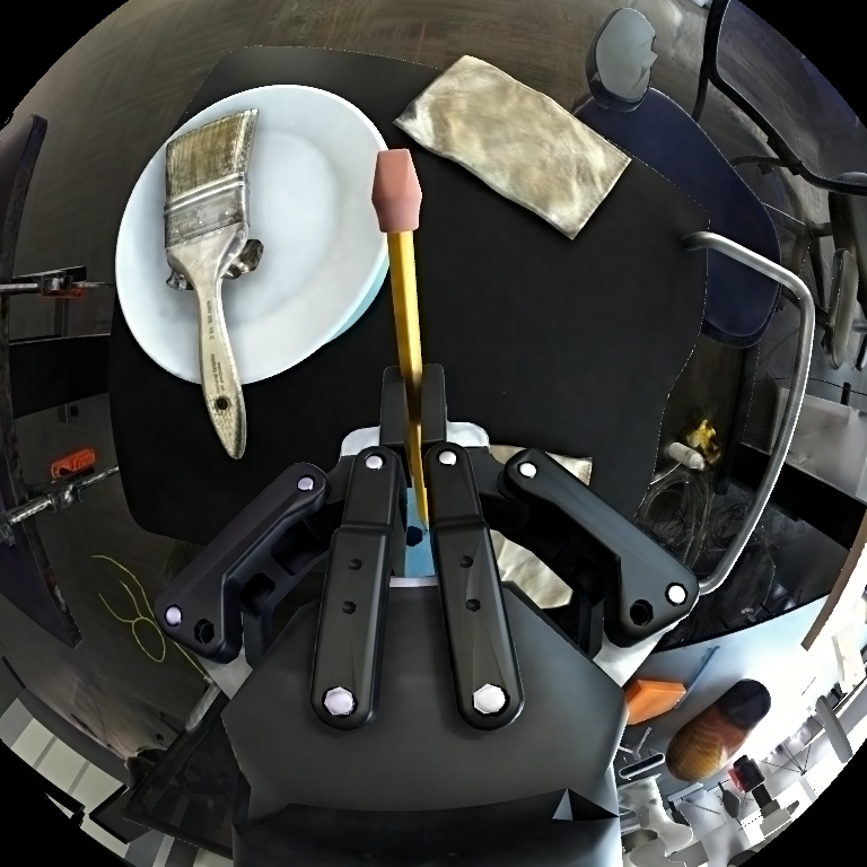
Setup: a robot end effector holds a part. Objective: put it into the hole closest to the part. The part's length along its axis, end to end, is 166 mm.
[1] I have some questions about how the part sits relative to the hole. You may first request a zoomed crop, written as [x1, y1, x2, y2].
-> [370, 470, 490, 590]
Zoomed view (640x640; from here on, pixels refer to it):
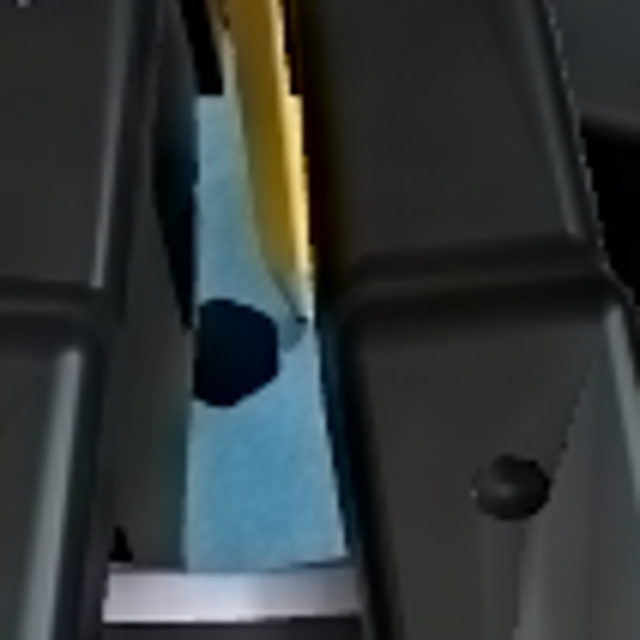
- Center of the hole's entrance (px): [220, 352]
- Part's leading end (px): [304, 323]
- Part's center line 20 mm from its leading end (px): [292, 202]
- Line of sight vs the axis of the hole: 26°
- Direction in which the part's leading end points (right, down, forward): [0.04, 0.75, 0.66]
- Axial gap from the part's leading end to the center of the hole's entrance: 0 mm
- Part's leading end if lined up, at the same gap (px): [220, 350]
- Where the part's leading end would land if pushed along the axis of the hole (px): [305, 325]
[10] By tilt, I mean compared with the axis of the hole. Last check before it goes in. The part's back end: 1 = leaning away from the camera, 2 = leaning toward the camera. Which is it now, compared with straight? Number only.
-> 1
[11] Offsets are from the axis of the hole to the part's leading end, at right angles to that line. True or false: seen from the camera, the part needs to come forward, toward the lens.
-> True
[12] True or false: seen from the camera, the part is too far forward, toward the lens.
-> False
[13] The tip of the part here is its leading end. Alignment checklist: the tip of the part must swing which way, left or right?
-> right
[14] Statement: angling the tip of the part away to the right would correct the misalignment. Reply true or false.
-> true
